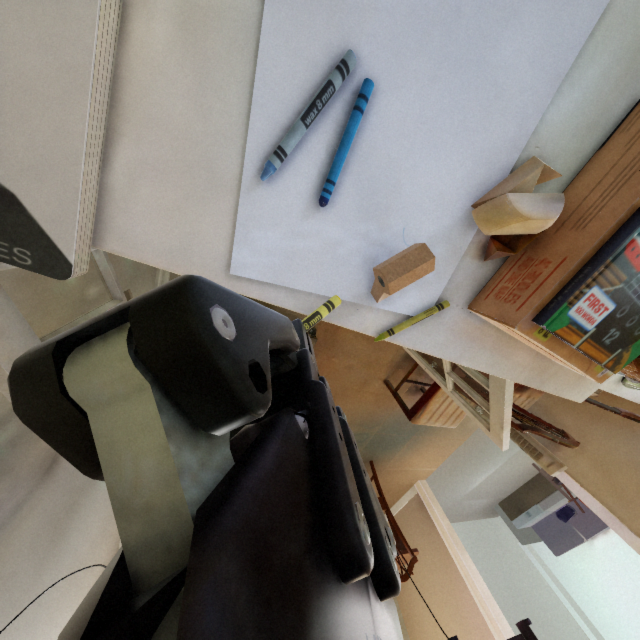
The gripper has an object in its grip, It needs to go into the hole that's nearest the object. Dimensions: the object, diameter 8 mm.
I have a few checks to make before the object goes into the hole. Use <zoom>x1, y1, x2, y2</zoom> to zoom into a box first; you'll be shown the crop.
<zoom>280, 260, 390, 370</zoom>
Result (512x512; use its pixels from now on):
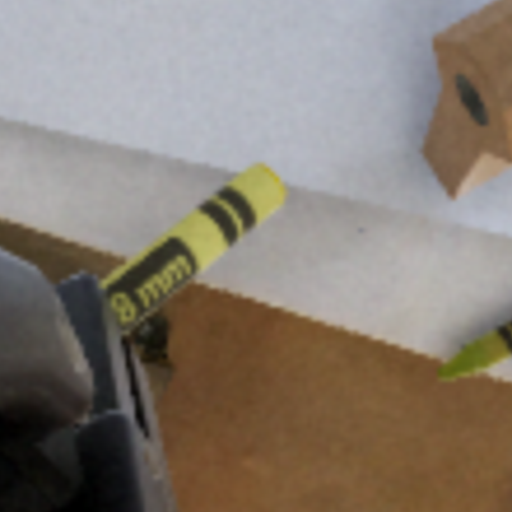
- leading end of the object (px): [268, 183]
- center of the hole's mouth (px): [471, 100]
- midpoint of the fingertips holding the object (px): [50, 352]
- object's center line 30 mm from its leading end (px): [130, 294]
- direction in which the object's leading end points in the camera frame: [0.71, -0.58, 0.39]
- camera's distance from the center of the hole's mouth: 16.6 cm
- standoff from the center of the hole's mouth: 36.2 mm
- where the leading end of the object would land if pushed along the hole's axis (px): [469, 68]

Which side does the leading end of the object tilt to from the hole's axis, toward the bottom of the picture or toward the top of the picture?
up

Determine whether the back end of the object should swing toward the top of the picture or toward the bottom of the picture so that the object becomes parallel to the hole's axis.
up

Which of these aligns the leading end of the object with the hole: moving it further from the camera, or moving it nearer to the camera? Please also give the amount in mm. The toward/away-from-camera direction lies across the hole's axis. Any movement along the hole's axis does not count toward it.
Can't tell exactly from this view: somewhere between 3.0 mm further and 15.0 mm further. A closer look or another angle would help.

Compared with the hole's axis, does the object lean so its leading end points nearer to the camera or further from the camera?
further

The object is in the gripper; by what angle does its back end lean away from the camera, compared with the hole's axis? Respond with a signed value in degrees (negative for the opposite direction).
-27
